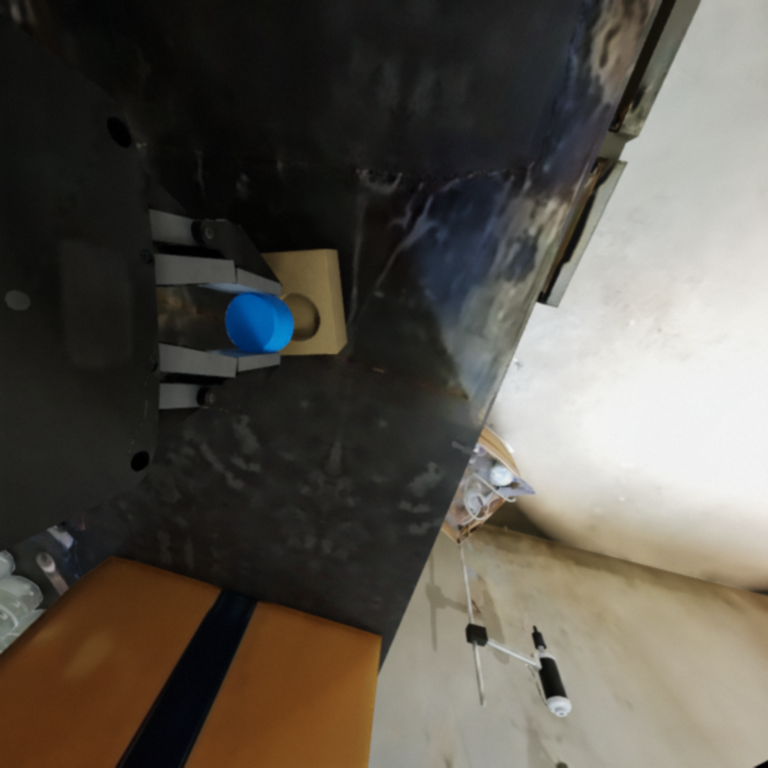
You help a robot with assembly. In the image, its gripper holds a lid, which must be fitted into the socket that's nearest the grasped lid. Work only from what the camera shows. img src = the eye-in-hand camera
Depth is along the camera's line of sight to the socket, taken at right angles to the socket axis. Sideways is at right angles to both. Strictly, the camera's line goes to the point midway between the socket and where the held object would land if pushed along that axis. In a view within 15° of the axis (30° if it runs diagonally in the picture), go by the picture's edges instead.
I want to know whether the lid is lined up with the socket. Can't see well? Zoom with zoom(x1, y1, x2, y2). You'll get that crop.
zoom(200, 230, 350, 380)
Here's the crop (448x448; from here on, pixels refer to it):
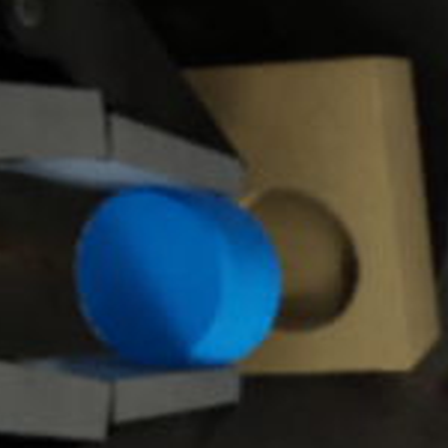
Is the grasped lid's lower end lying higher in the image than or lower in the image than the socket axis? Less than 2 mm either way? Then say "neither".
Higher
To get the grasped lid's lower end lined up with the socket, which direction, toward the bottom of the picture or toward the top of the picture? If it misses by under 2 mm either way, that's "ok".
Down
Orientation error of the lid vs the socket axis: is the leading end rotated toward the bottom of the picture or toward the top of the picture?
Down
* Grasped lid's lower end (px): (204, 280)
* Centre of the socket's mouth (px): (287, 262)
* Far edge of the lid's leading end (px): (138, 312)
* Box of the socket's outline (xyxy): [218, 187, 358, 332]
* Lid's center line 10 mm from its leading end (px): (169, 279)
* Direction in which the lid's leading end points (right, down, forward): [0.22, -0.16, 0.96]
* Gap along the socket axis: 38.3 mm
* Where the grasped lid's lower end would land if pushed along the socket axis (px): (285, 245)
